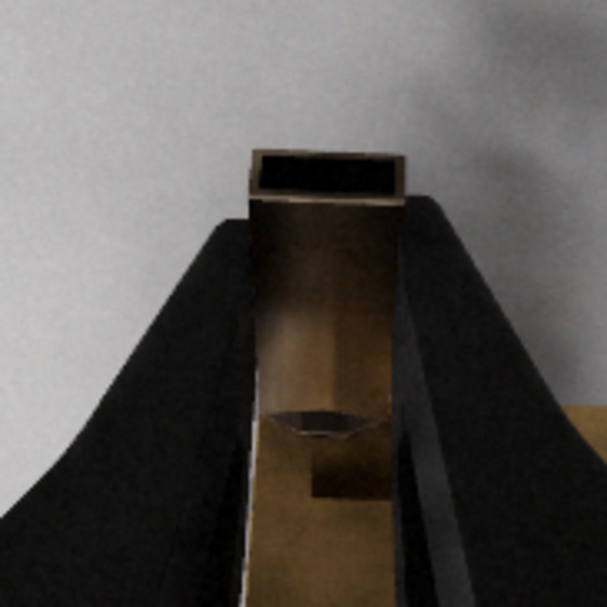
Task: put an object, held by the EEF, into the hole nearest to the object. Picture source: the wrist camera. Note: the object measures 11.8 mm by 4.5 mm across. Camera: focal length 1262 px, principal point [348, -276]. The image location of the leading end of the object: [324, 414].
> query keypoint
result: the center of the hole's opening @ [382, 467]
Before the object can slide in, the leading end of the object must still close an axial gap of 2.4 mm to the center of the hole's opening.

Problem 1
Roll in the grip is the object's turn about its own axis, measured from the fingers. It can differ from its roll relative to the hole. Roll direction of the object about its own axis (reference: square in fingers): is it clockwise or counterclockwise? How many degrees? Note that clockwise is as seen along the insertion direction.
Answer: 1.5 degrees clockwise

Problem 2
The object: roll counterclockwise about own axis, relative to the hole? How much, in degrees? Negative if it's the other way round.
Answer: -1.7

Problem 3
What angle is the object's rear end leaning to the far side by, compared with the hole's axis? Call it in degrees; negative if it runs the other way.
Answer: -9.3

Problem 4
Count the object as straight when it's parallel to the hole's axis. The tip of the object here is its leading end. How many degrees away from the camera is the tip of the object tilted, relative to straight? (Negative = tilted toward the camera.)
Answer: 9.3°

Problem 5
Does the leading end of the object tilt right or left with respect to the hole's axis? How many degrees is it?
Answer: 0.1 degrees right

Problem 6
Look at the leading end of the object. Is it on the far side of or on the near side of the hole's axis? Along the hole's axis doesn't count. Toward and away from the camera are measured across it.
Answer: Far side

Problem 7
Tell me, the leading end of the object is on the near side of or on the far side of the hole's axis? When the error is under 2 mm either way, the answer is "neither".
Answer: Far side

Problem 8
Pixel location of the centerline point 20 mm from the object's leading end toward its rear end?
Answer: [326, 298]

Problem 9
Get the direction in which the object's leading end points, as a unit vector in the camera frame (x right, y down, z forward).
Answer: [-0.02, 0.81, 0.59]

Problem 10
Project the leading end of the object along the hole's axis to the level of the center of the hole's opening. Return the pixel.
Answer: [324, 430]

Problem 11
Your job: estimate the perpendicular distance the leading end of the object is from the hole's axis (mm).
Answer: 6
